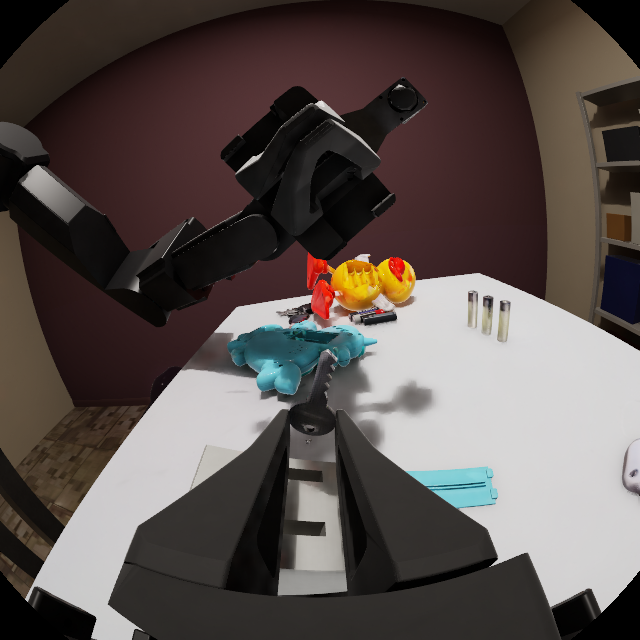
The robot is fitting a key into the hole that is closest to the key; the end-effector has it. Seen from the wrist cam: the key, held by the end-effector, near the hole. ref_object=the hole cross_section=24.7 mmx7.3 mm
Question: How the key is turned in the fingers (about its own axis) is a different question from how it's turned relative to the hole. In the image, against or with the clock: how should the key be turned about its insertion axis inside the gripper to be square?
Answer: against the clock

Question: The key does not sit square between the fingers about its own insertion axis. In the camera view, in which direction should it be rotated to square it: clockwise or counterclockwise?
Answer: Counterclockwise

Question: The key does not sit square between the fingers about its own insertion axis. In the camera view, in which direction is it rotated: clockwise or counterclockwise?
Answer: Clockwise

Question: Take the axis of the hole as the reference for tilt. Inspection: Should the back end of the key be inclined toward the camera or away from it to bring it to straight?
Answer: The back end should be inclined 6° away from the camera.

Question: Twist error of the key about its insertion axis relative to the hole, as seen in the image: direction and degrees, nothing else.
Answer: clockwise 9°

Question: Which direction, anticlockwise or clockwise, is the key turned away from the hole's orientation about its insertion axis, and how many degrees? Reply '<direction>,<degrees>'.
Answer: clockwise,9

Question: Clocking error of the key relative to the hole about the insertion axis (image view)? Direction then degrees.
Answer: CW 9 deg
